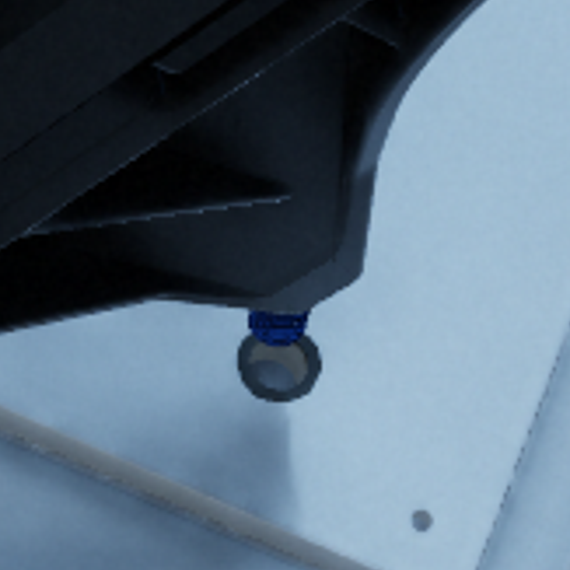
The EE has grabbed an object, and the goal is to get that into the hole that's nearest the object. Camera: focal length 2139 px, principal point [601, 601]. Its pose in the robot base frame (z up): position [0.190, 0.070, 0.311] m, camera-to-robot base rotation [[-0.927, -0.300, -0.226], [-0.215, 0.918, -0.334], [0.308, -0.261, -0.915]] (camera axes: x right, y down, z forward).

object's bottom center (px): [277, 322]
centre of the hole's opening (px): [279, 362]
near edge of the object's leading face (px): [266, 345]
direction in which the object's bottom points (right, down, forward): [-0.25, 0.36, 0.90]
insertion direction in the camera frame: [-0.31, 0.26, 0.91]
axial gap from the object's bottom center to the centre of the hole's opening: 19 mm
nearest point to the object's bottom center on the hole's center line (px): [301, 315]
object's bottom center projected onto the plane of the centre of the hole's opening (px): [256, 369]
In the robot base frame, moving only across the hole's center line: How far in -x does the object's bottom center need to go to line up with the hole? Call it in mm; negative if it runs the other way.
3
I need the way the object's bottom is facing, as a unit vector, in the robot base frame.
[-0.08, 0.08, -0.99]
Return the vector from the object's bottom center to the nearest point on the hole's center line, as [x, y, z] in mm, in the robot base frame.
[-2.9, -2.2, 0.0]
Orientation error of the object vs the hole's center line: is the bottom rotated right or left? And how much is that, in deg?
Can't tell exactly from this view: probably between 1.0° left and 37.0° right. I'd look again from closer, or from another side.
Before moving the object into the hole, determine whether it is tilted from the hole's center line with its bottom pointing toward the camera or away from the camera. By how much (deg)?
Unclear from this view: somewhere between 31.0° toward and 7.0° away. I'd look again from closer, or from another side.
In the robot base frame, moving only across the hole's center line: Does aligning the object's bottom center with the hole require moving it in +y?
no
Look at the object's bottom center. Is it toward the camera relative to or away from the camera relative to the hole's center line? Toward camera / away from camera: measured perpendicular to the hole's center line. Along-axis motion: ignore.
toward
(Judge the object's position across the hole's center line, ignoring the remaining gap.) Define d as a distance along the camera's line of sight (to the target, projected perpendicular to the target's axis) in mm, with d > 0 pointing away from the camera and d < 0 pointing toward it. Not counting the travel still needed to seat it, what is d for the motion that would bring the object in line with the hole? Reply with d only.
3
